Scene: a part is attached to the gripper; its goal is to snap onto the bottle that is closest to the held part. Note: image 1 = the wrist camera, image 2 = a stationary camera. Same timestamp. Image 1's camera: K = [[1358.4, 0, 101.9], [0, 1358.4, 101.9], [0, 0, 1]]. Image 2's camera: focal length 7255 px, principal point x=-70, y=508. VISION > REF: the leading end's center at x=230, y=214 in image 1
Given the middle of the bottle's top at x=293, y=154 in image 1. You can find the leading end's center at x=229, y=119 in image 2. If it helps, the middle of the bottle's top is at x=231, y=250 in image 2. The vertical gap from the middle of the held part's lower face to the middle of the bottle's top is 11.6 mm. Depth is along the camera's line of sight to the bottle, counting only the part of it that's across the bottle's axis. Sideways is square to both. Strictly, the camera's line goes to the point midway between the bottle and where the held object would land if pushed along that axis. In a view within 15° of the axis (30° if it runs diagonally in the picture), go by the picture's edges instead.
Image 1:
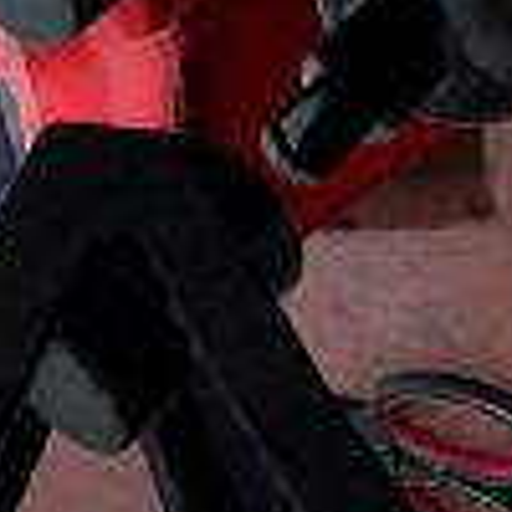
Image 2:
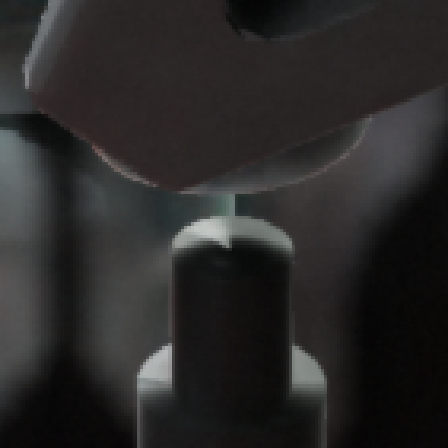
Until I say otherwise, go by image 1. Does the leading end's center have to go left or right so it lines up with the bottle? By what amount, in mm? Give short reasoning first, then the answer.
Leading end at x=230, y=214, bottle at x=293, y=154
Gap along the axis ≈ 11.6 mm
Pushed straight on, it lands at x=290, y=153
Its miss has a component of 2.1 px left
Scale that way ≈ 8.83 px/mm
Offset = 2.1 / 8.83 = 0.2 mm
Answer: 0.2 mm right

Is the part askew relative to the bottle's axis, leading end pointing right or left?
right
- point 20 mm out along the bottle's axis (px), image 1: x=186, y=262
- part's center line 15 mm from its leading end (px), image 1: x=139, y=295
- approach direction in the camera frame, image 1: [0.64, -0.56, 0.53]
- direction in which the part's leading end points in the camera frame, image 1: [0.68, -0.52, 0.52]
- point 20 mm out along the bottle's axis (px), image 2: x=232, y=17
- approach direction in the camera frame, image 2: [0.02, 0.81, 0.59]
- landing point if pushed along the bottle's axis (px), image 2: x=228, y=252
